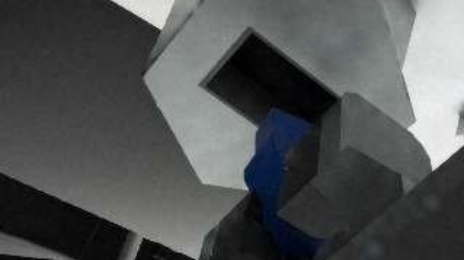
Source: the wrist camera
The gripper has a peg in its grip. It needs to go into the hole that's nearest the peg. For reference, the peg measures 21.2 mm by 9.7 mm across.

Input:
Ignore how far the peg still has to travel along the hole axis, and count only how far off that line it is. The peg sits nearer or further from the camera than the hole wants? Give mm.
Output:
Further, 4 mm.

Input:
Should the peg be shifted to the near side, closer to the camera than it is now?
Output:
Yes

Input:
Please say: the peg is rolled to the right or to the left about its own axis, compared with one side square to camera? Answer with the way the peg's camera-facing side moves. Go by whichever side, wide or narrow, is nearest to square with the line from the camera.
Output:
Right

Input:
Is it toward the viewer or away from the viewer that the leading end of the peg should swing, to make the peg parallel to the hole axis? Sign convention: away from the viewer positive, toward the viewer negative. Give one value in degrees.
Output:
7

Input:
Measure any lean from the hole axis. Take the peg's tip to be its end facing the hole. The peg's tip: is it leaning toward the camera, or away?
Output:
toward

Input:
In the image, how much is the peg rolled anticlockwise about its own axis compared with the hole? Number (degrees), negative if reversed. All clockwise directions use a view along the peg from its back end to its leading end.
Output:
10

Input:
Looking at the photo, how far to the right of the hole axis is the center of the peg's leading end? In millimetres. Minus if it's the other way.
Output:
5

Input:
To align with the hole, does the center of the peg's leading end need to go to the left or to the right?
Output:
Left

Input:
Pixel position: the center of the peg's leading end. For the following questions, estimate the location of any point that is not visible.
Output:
(307, 139)

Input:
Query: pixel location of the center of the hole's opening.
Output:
(282, 100)

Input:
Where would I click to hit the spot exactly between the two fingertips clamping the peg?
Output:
(312, 181)

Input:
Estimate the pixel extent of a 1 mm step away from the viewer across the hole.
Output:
4.6

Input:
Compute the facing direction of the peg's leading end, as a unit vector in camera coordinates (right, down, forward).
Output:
[-0.07, -0.66, 0.75]

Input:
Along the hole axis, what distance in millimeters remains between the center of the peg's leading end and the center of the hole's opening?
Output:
8 mm

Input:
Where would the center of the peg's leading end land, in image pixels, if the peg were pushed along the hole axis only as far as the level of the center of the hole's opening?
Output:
(307, 117)

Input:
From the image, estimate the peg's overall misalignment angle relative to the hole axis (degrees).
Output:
7 deg
